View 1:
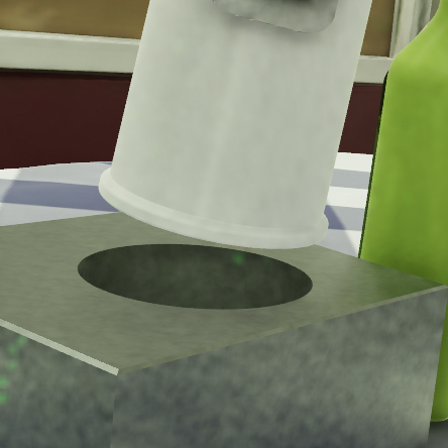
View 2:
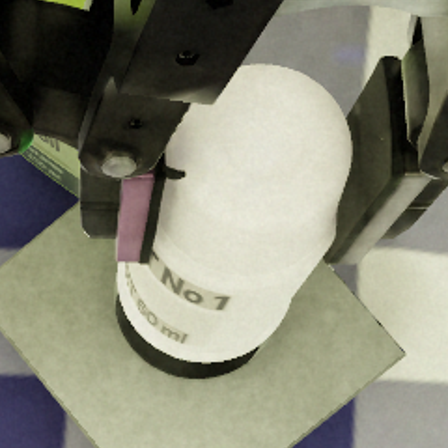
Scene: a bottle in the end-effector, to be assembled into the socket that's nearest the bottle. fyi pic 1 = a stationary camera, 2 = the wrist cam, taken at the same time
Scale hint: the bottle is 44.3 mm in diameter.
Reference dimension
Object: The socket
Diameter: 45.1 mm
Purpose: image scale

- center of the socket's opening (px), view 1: [198, 273]
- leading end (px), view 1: [215, 209]
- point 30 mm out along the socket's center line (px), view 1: [213, 125]
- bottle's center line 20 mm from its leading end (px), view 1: [237, 112]
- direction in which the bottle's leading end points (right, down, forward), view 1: [-0.27, 0.95, 0.19]
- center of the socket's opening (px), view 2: [197, 296]
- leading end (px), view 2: [204, 278]
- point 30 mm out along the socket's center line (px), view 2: [207, 270]
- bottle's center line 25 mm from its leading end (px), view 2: [220, 240]
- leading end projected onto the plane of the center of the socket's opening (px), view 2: [199, 289]
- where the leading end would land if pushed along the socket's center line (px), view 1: [208, 275]
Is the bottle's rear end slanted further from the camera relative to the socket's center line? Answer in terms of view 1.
no
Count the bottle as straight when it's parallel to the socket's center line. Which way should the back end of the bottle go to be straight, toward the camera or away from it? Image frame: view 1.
Away from the camera, by 3°.
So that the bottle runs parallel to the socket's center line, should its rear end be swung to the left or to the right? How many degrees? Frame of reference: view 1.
7° left
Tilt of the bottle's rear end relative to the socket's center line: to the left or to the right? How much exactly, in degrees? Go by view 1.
7° right
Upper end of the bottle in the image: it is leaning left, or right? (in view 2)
right
